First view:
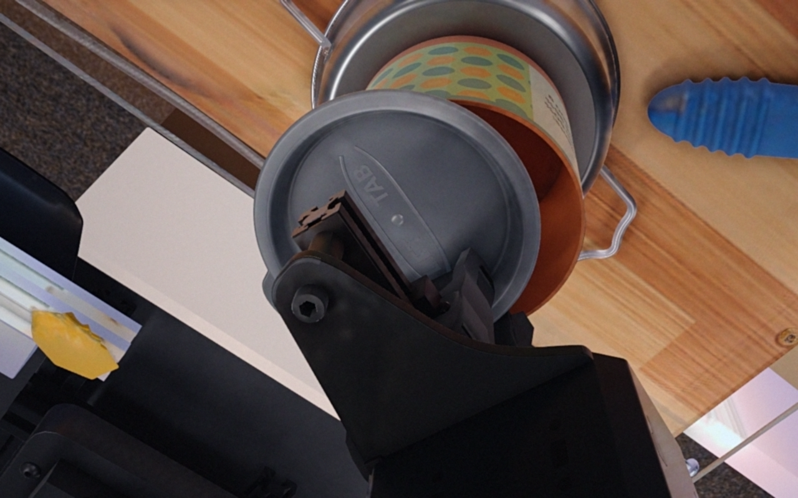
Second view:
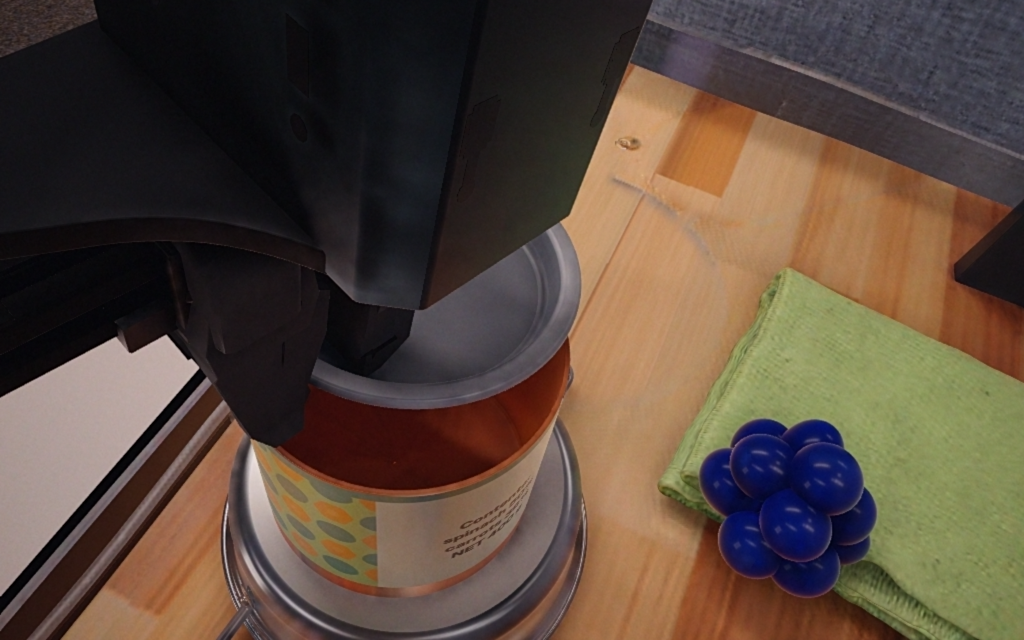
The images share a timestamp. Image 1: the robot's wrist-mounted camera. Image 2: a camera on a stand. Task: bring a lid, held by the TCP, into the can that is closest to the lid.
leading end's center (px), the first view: (397, 219)
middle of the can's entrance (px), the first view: (449, 227)
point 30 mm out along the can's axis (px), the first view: (444, 295)
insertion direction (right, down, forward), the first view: [0.09, -0.49, 0.87]
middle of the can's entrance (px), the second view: (406, 339)
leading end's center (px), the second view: (411, 281)
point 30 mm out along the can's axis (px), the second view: (409, 231)
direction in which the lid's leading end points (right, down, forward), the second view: [-0.15, 0.63, 0.76]
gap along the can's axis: 2 mm
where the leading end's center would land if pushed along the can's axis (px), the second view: (410, 288)
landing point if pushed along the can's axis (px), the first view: (398, 215)
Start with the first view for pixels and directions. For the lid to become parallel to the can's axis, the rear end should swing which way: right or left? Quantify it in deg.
right, 3.0°
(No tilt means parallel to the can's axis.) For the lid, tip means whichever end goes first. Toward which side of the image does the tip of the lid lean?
Right
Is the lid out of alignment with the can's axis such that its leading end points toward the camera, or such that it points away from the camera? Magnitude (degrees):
away, 1.9°
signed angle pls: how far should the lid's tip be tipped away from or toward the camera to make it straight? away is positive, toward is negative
-1.9°
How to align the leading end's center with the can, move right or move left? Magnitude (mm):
right, 12 mm
